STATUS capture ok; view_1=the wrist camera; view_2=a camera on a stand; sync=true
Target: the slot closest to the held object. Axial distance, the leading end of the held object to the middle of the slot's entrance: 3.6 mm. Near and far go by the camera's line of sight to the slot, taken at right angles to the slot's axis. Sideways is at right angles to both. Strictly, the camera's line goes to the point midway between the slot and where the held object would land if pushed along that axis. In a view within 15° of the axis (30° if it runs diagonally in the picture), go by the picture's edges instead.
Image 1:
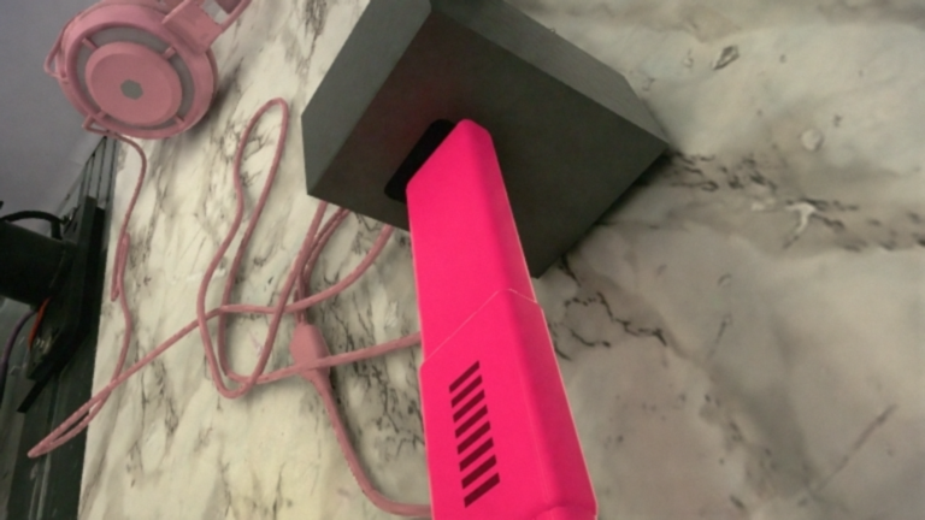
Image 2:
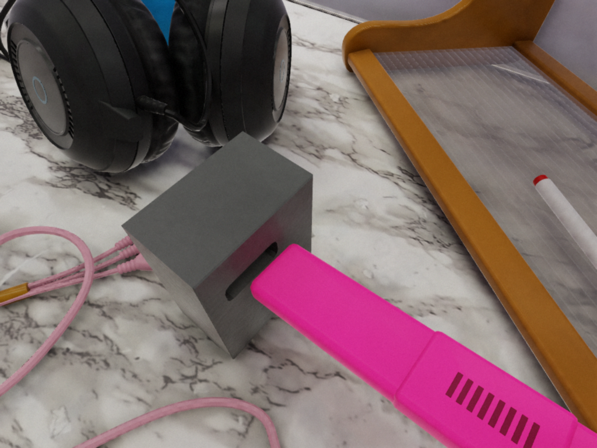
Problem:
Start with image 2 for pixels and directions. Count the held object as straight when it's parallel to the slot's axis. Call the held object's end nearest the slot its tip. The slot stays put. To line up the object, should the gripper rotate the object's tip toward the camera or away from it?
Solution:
Rotate the tip 6° toward the camera.
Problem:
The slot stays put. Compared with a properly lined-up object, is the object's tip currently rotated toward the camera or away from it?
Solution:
The tip is rotated 6° away from the camera.
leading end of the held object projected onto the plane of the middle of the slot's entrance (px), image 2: (264, 261)
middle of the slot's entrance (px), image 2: (252, 271)
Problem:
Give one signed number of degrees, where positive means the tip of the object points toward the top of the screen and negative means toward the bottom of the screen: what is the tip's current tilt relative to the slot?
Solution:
-2
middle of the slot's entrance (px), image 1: (425, 164)
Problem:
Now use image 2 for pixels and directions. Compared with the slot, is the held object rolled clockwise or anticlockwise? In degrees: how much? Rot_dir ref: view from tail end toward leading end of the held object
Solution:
4° clockwise
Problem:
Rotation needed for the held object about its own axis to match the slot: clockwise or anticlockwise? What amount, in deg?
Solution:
4° anticlockwise
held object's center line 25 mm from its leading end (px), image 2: (325, 304)
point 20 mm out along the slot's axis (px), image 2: (294, 303)
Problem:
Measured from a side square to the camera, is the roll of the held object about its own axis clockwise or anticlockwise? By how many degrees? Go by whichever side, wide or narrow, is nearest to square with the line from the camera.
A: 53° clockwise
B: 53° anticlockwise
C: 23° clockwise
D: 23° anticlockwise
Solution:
C
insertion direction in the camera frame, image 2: [-0.77, -0.53, 0.37]
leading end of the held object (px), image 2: (271, 267)
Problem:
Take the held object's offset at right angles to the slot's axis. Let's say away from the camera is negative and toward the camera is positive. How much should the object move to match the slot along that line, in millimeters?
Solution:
+3 mm
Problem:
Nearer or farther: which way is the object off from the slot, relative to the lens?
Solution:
Farther
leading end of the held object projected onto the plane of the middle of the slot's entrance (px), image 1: (443, 148)
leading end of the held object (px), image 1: (446, 157)
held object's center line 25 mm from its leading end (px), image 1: (458, 221)
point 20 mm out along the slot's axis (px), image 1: (439, 216)
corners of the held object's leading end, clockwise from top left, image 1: (463, 113), (490, 130), (430, 198), (403, 183)
